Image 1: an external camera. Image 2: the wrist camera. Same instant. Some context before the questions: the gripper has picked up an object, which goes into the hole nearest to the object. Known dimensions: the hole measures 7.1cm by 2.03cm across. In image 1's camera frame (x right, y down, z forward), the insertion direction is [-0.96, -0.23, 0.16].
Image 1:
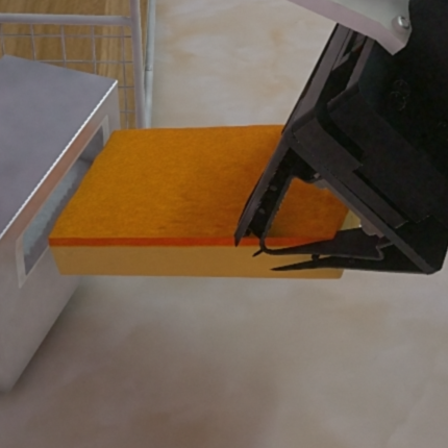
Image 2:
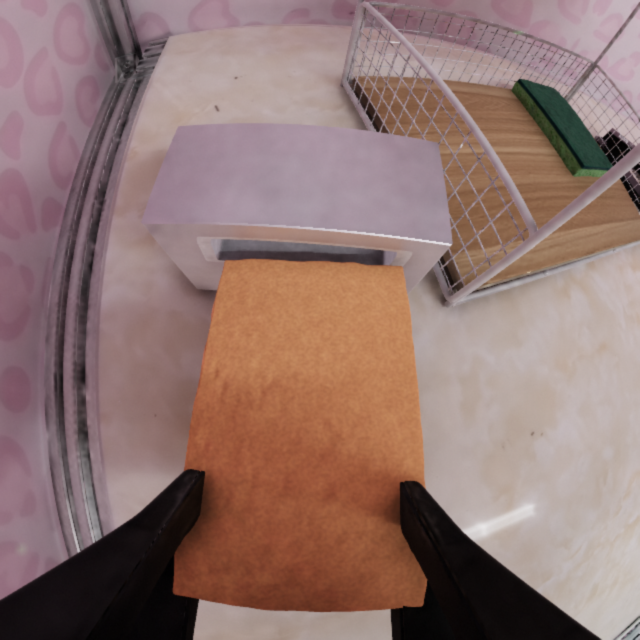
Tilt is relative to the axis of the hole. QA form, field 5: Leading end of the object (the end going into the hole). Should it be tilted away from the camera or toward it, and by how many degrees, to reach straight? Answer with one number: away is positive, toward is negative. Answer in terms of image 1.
-10°
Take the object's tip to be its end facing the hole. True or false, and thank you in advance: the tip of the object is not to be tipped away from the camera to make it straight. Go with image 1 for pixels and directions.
True
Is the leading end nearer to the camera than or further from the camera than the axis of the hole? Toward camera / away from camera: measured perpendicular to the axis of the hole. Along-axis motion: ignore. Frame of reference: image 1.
further
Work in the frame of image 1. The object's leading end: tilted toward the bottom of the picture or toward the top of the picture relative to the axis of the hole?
down
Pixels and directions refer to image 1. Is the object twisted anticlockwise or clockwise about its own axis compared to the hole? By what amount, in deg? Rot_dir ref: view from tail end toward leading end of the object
1° anticlockwise
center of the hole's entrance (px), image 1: (65, 197)
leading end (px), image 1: (86, 199)
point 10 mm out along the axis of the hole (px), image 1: (89, 203)
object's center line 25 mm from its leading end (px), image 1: (144, 199)
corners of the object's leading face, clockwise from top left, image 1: (112, 129), (126, 164), (59, 275), (41, 239)
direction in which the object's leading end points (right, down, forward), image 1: [-0.95, 0.01, 0.32]
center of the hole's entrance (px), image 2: (300, 254)
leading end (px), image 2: (310, 274)
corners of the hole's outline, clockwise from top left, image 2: (206, 237), (397, 252), (385, 273), (218, 260)
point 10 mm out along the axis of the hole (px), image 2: (298, 279)
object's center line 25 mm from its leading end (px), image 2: (307, 331)
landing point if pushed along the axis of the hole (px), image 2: (312, 259)
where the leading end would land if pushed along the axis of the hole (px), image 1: (71, 196)
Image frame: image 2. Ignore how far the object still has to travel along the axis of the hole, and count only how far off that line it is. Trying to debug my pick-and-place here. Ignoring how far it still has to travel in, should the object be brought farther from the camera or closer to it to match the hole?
Closer
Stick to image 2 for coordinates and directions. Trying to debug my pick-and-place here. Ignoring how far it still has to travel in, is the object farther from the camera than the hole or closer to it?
Farther
